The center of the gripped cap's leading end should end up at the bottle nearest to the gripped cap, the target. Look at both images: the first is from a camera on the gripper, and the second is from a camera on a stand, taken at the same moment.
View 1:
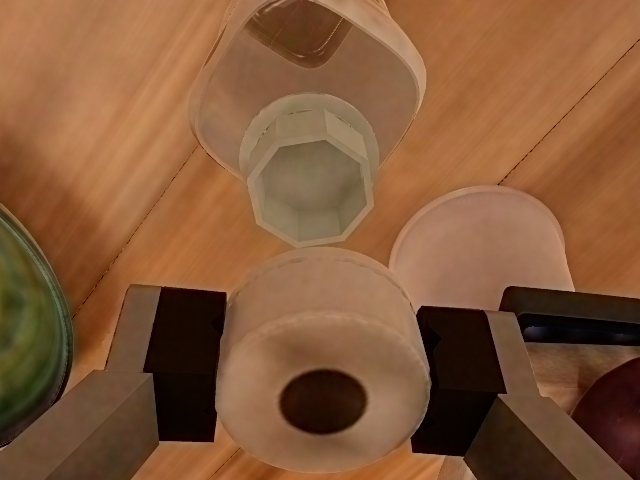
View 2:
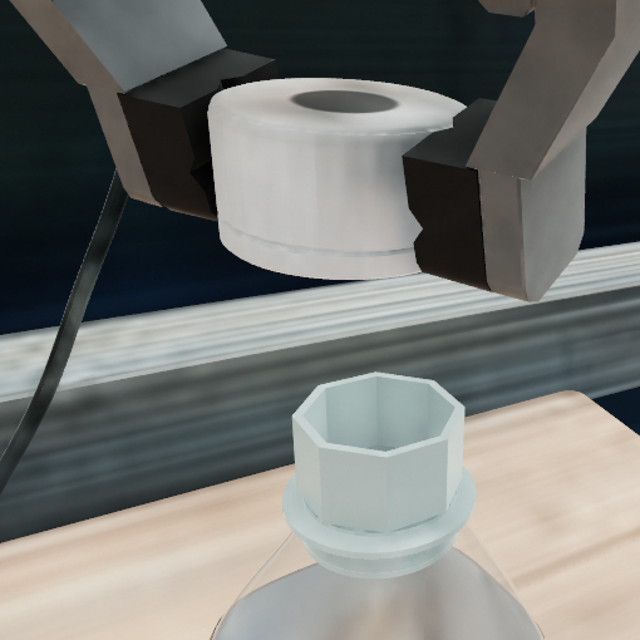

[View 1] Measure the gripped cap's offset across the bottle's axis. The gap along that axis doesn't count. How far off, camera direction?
9 mm too far from the camera.
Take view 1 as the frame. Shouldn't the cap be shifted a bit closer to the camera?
Yes
